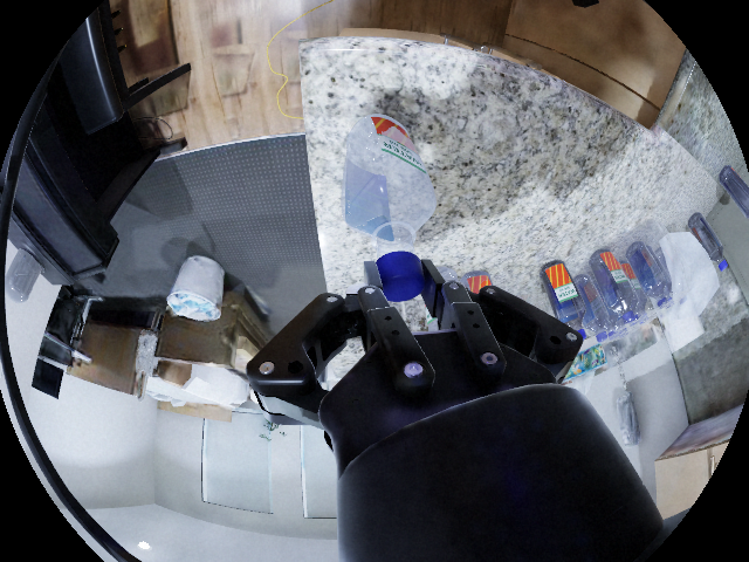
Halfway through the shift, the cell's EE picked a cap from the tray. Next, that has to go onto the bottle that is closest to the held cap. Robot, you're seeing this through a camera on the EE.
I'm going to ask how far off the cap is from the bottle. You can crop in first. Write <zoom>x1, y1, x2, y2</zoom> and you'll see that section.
<zoom>350, 210, 470, 330</zoom>
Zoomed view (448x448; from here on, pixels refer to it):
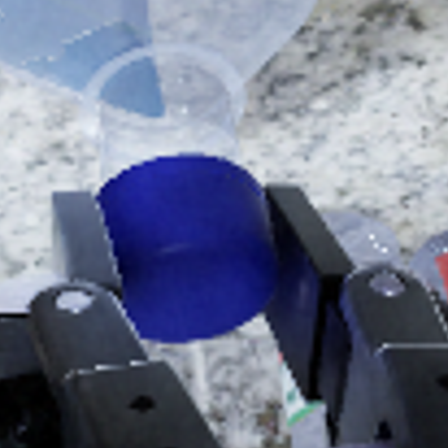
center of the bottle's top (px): [170, 168]
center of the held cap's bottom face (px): [176, 213]
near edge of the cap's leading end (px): [166, 152]
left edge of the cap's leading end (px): [87, 227]
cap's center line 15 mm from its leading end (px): [188, 283]
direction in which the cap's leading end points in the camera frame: [-0.08, -0.79, 0.60]
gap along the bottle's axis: 8.2 mm
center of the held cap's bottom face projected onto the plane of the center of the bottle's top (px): [170, 175]
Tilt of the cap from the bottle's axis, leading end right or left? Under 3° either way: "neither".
neither
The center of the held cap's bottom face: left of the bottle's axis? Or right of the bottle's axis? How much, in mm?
left, 0.2 mm
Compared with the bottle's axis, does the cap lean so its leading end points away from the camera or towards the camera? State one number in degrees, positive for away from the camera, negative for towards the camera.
4
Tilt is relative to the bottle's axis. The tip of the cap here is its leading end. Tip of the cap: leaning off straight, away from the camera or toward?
Away
